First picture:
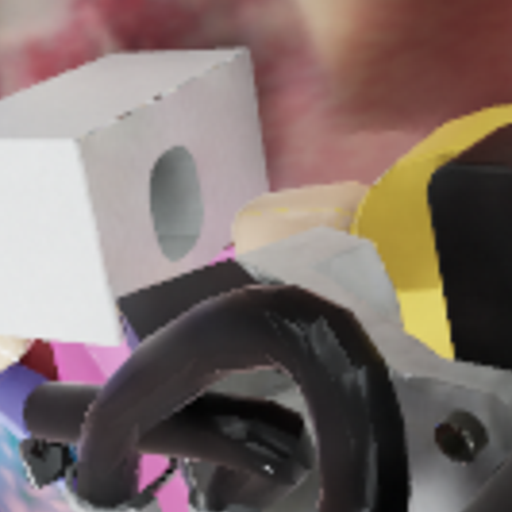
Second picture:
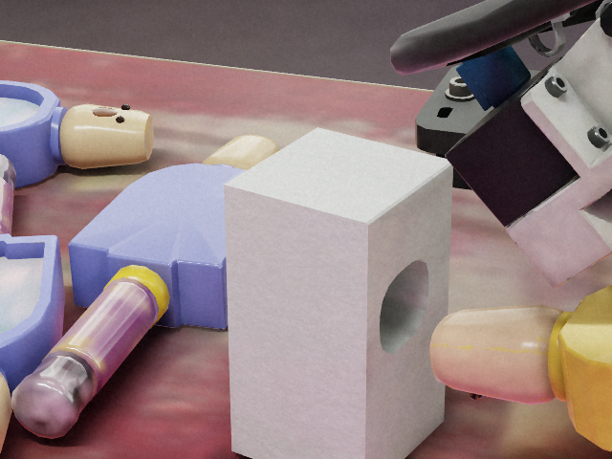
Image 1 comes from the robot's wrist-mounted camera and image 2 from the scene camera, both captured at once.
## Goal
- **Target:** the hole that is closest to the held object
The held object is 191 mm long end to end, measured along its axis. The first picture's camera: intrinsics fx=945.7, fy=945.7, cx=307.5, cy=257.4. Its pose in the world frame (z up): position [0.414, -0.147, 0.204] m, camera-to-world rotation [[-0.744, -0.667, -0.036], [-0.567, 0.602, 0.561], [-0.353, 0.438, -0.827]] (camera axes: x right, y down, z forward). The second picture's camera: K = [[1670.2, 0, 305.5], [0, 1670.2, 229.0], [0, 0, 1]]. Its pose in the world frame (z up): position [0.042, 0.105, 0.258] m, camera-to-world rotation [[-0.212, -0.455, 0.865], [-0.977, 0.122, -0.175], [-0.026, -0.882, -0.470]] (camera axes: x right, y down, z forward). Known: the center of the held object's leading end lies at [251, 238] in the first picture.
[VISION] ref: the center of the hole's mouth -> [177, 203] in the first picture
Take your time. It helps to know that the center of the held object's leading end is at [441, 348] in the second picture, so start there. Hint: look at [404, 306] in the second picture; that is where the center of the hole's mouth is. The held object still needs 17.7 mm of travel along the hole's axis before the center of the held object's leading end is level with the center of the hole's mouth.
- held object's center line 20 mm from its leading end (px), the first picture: [318, 240]
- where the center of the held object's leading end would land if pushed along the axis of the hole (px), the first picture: [189, 235]
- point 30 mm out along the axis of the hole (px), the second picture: [498, 334]
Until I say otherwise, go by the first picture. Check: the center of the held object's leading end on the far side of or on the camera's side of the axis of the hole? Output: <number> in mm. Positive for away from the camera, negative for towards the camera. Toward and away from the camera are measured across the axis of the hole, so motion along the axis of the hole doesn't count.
6.9
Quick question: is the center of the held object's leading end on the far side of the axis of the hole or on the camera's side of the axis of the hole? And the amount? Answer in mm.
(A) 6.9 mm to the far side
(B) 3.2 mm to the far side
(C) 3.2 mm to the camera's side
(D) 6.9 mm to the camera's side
A
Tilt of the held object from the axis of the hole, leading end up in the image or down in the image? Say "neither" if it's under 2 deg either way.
neither
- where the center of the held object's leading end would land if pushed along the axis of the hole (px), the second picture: [386, 331]
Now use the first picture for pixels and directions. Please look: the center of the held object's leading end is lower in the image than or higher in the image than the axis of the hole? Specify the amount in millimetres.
8.1 mm lower
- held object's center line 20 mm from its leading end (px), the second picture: [508, 352]
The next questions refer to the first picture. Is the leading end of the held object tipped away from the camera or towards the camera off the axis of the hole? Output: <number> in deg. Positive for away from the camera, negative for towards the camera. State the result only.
12
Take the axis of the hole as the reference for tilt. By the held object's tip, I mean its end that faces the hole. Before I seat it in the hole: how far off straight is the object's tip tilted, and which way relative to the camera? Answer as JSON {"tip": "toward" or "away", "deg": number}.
{"tip": "away", "deg": 12}
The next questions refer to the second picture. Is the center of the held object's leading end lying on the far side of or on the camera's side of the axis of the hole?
camera's side
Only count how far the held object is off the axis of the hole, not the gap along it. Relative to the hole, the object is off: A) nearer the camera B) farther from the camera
A
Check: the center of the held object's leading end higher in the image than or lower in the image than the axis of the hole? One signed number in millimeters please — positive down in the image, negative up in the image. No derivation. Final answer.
8.3
